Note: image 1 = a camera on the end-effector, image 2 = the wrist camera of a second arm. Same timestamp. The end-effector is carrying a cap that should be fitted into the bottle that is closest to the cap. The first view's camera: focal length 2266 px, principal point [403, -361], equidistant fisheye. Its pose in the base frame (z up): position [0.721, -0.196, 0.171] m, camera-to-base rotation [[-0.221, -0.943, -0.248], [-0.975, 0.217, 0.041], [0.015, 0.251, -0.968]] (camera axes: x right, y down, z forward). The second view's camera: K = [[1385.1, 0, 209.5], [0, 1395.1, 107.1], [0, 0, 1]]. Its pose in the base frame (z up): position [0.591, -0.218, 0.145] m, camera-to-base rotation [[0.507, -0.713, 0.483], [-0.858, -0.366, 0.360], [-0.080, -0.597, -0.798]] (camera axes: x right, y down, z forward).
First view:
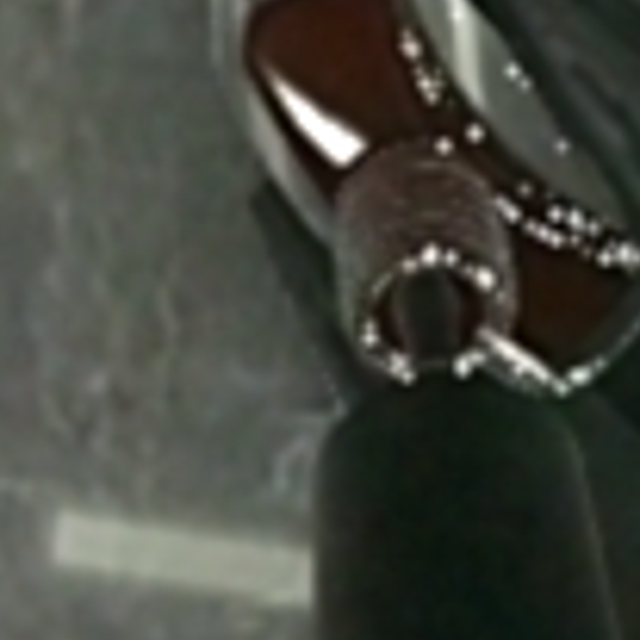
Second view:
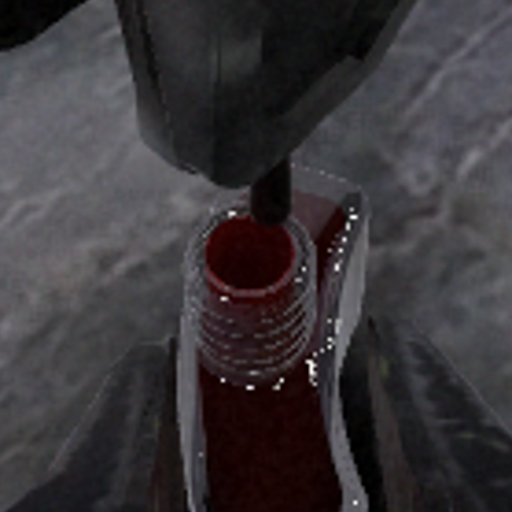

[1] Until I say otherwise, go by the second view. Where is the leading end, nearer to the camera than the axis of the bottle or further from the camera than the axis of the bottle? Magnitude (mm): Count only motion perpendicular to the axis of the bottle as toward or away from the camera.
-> 2.5 mm further
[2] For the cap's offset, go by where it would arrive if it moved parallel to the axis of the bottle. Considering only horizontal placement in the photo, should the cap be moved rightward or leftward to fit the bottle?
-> It should be moved leftward.
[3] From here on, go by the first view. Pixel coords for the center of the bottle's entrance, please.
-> [428, 315]
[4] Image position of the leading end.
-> [423, 288]
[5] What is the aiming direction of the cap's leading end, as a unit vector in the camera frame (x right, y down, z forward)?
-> [-0.04, -0.18, 0.98]
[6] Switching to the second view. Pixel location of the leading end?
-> [269, 214]
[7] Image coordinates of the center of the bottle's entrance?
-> [249, 251]
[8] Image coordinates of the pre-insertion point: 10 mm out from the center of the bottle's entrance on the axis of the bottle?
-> [242, 188]
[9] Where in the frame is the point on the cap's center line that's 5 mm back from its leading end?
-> [271, 180]
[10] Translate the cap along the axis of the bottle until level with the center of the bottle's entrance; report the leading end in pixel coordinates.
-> [270, 225]
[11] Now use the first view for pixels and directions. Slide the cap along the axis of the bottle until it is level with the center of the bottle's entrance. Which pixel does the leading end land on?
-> [423, 274]
